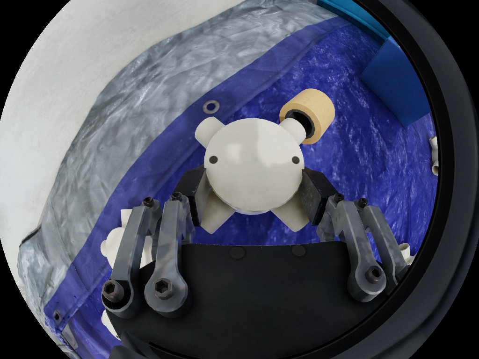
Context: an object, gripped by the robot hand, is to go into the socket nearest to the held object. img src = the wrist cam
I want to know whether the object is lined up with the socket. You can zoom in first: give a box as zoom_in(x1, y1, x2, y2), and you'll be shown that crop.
zoom_in(200, 80, 340, 220)
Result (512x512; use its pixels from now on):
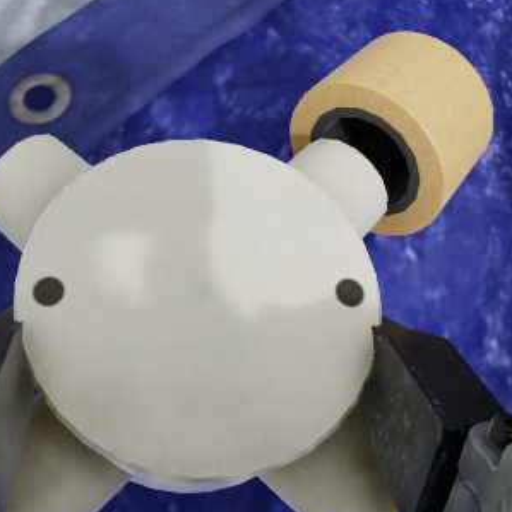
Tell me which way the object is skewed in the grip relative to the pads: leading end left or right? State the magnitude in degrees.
44 deg right
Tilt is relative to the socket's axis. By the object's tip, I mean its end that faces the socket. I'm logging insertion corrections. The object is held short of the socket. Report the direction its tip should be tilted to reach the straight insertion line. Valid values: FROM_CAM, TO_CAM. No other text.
FROM_CAM
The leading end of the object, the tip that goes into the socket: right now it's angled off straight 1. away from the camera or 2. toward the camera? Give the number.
2
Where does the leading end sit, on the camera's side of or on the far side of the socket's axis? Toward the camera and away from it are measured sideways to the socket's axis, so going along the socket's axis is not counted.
far side
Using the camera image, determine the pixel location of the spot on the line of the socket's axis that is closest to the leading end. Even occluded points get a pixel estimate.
(349, 177)
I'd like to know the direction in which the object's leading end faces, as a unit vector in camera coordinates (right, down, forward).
[0.70, -0.68, 0.20]
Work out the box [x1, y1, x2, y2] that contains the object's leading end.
[305, 137, 388, 221]
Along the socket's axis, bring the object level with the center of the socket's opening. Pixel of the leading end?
(359, 166)
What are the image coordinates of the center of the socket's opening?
(363, 163)
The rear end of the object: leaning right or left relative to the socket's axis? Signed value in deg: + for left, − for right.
1
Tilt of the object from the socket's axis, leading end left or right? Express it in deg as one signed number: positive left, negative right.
-1
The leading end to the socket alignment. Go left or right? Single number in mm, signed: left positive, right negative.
0
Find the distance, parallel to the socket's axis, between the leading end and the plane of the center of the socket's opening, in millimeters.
7 mm
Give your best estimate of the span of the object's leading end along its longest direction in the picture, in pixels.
101
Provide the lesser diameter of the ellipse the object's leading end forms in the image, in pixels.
59
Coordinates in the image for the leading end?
(345, 180)
